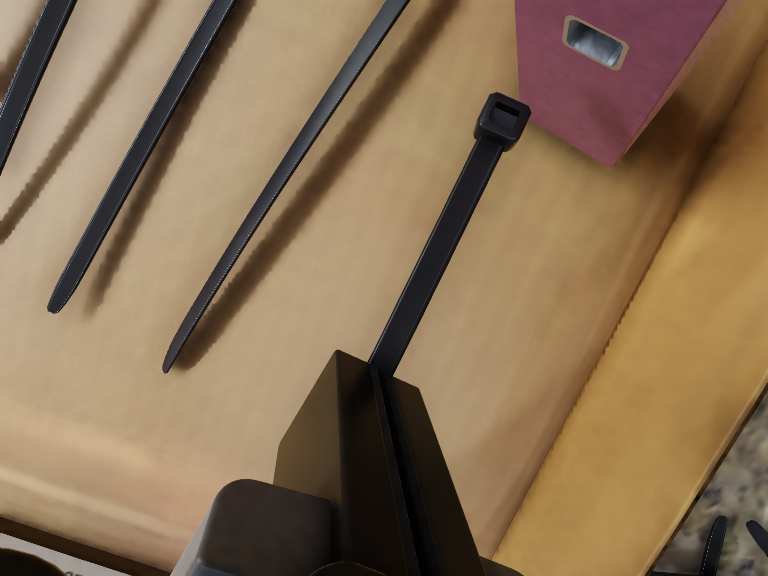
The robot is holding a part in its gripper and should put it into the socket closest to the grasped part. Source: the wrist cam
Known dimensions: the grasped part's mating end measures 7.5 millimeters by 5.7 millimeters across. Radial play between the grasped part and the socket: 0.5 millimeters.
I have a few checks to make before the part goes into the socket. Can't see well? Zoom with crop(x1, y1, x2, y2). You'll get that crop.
crop(290, 0, 680, 390)
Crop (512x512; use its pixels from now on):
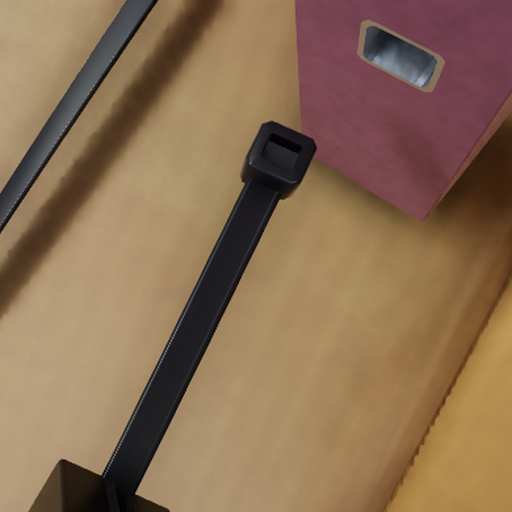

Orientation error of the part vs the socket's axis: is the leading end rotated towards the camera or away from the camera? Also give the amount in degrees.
Away, 6.4°

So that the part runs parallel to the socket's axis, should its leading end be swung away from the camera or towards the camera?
Towards

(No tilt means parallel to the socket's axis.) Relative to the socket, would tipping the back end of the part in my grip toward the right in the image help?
No

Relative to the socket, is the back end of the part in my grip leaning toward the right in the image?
Yes

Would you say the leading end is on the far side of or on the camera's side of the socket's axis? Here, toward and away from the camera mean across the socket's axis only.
Far side

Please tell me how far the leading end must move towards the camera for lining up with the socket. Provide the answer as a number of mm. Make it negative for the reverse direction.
4

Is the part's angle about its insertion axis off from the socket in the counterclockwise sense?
No.

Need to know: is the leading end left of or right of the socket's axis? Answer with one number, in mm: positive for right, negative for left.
-5

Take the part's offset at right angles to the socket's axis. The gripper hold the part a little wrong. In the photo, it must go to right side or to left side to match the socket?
Right side

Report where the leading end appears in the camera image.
(290, 135)

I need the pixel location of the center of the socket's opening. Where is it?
(397, 57)

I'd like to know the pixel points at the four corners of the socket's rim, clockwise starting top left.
(367, 22), (438, 58), (426, 90), (362, 57)

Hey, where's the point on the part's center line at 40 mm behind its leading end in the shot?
(135, 419)

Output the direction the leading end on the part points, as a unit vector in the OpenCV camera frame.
[0.47, -0.88, -0.07]

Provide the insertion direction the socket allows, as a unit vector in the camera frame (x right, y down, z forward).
[0.57, -0.80, -0.19]

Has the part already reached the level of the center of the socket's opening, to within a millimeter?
No

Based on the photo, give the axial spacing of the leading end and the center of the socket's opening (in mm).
12 mm

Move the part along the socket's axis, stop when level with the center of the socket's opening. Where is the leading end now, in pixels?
(353, 47)

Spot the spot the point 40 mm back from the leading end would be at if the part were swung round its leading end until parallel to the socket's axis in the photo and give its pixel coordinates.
(105, 393)

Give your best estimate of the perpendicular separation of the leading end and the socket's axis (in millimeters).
6 mm

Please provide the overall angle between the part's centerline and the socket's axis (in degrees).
9.9°
